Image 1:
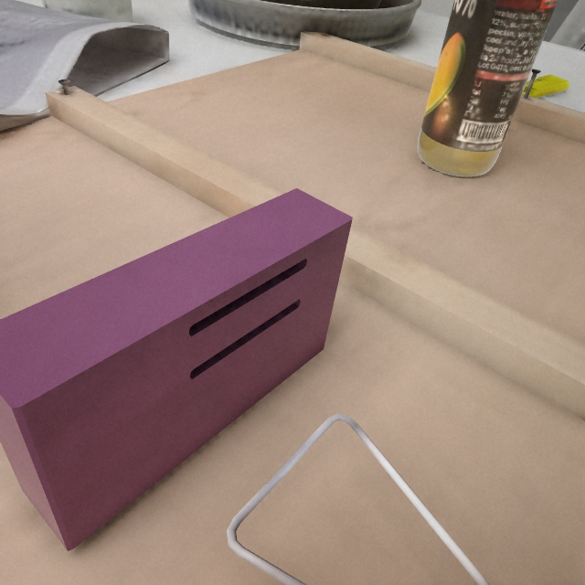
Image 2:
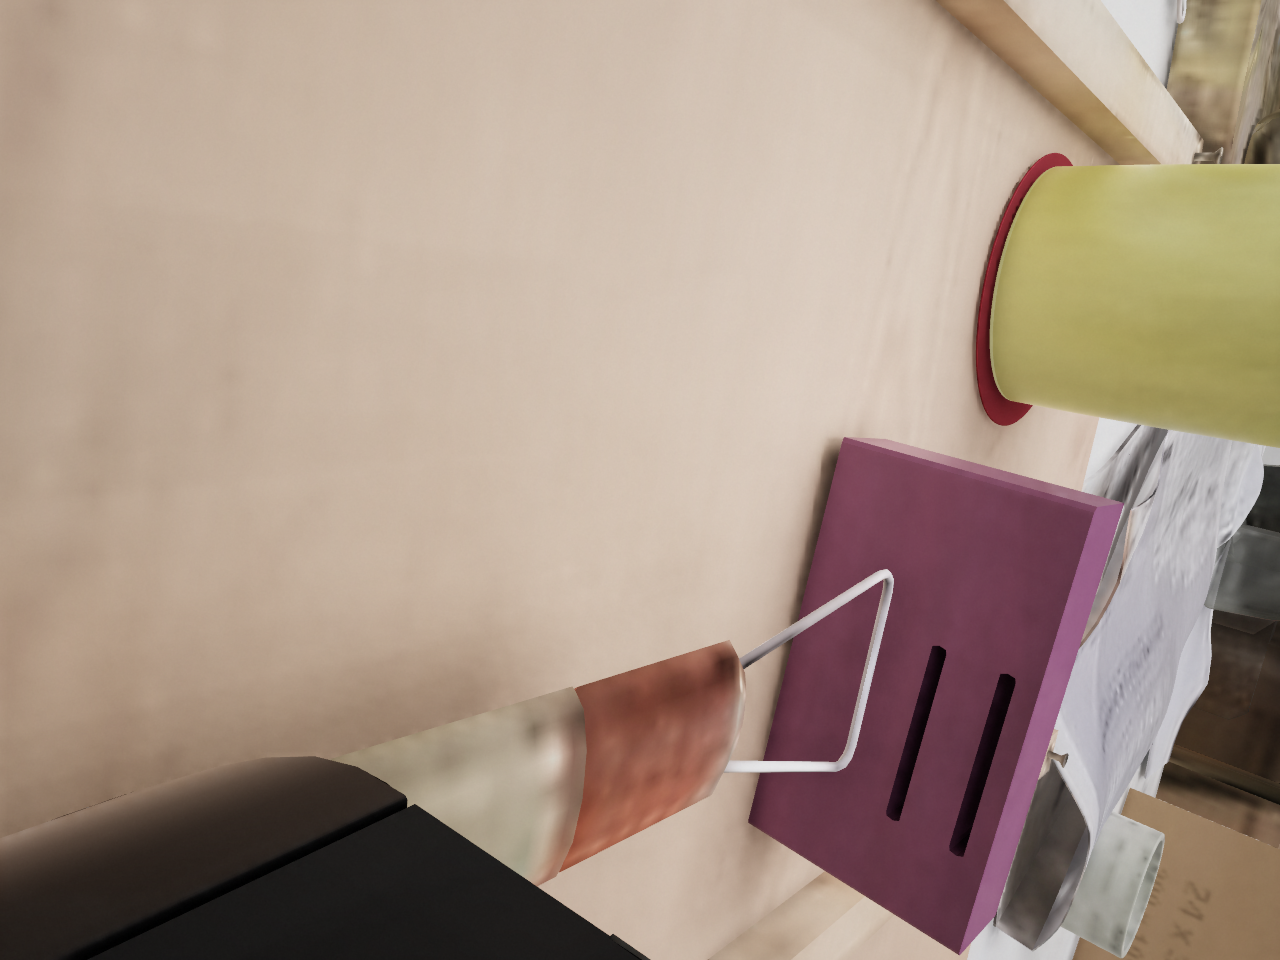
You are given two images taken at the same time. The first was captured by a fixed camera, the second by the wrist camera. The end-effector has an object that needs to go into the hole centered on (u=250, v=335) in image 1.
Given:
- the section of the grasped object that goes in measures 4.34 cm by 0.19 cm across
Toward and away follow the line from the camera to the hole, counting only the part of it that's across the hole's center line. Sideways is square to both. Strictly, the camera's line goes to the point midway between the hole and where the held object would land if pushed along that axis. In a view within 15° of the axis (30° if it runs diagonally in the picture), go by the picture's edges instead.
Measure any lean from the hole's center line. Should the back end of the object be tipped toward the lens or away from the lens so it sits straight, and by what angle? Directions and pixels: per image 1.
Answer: Toward the lens, 3°

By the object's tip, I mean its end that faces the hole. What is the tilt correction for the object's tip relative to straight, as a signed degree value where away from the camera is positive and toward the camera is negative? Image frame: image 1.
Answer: +3°

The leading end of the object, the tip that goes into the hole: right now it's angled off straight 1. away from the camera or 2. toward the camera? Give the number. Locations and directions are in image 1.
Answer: 2

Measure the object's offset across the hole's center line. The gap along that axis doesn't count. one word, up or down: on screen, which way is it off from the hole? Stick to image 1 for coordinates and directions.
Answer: down

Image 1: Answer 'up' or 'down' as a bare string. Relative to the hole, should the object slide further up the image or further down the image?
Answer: up

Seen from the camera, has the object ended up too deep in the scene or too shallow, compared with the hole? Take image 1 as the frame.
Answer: Too shallow

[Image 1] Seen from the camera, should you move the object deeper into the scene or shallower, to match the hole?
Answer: Deeper

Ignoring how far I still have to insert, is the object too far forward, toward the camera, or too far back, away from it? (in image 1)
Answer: It's too far forward.

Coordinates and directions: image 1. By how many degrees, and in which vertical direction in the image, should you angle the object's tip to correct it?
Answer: 2° up

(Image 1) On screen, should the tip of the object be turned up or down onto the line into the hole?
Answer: up
